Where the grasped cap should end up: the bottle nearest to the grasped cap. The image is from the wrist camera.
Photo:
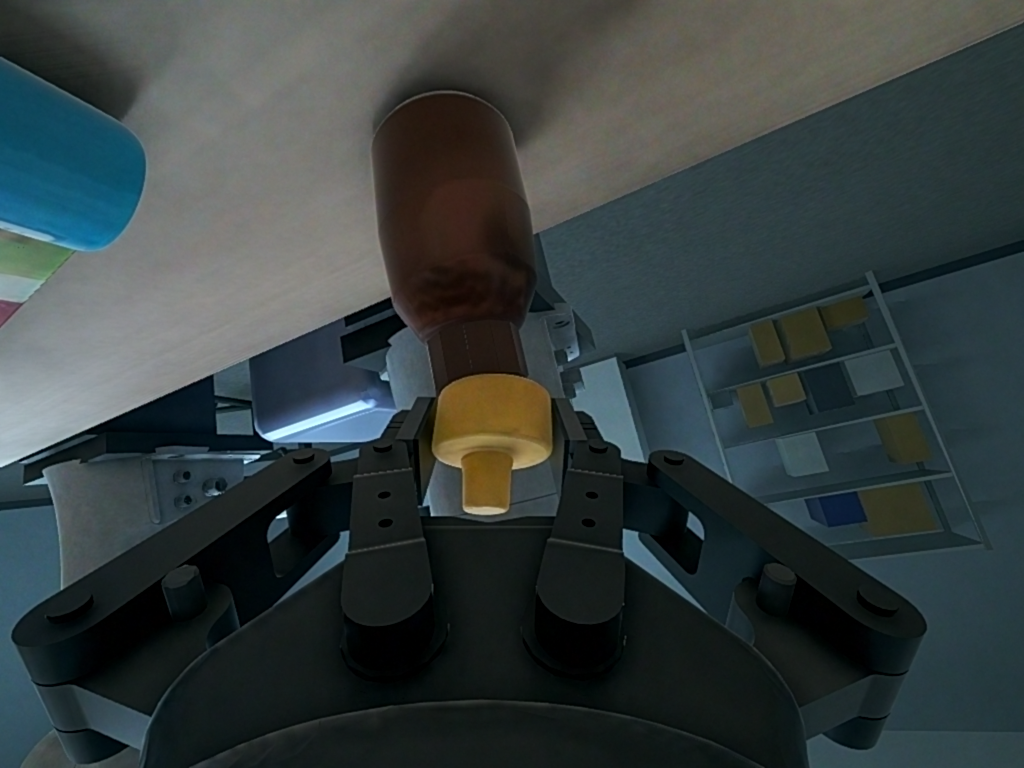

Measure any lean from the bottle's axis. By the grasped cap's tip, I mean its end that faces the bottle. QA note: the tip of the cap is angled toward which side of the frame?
Right

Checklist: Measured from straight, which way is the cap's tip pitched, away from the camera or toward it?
The tip is pitched 14° away from the camera.

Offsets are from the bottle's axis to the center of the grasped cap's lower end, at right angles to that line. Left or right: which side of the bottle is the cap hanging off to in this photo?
right

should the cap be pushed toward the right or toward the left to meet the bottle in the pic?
toward the left
